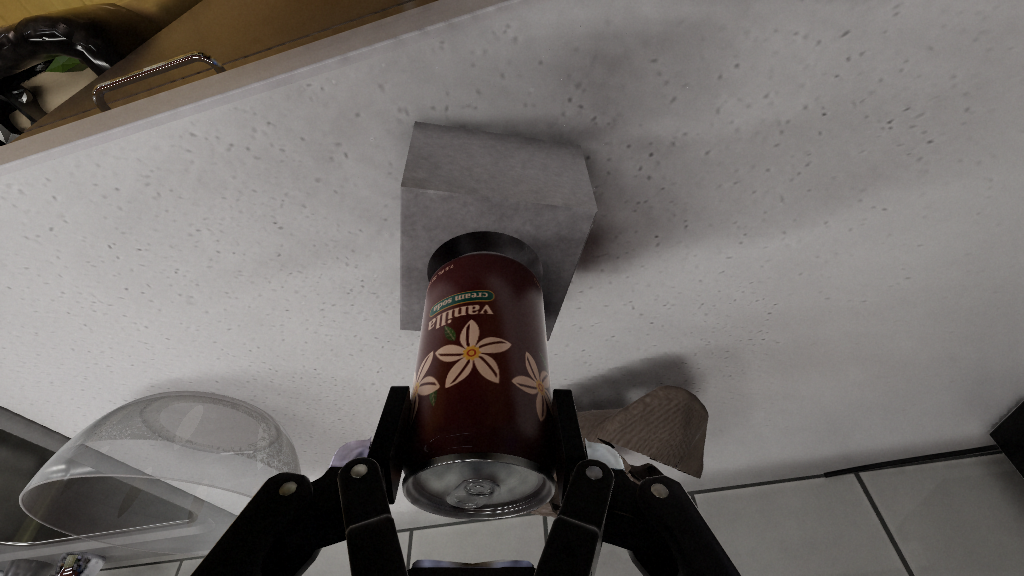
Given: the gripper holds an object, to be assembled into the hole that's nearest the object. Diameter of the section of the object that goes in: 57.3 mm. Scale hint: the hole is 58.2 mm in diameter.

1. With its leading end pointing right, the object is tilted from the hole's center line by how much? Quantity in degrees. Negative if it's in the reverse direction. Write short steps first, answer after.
Leading end at [485, 285]
50 mm back along its center line: [482, 366]
If it were straight, that would be at [485, 367]
The difference has a component of 2.5 px left
At about 2.3 px/mm, that's 2.5 / 2.3 = 1.1 mm
Its rear end leans asin(1.1 / 50) = 1° that way, so its leading end points right
Answer: 1
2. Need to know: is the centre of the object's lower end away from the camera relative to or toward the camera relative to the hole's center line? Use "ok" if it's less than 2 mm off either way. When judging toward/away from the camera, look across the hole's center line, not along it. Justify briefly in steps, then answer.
Leading end at [485, 285], hole at [485, 275]
Gap along the axis ≈ 2.3 mm
Pushed straight in, it lands at [485, 281]
Its miss has a component of 6.1 px away from the camera
Scale that way ≈ 1.38 px/mm
Offset = 6.1 / 1.38 = 4.4 mm
Answer: Away
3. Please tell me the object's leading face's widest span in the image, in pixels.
93 px
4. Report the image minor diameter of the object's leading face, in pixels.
65 px
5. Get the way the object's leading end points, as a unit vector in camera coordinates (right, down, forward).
[-0.02, -0.71, 0.70]
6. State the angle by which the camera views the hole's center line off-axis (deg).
45°
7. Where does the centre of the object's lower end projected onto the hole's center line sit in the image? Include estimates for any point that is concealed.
[485, 278]
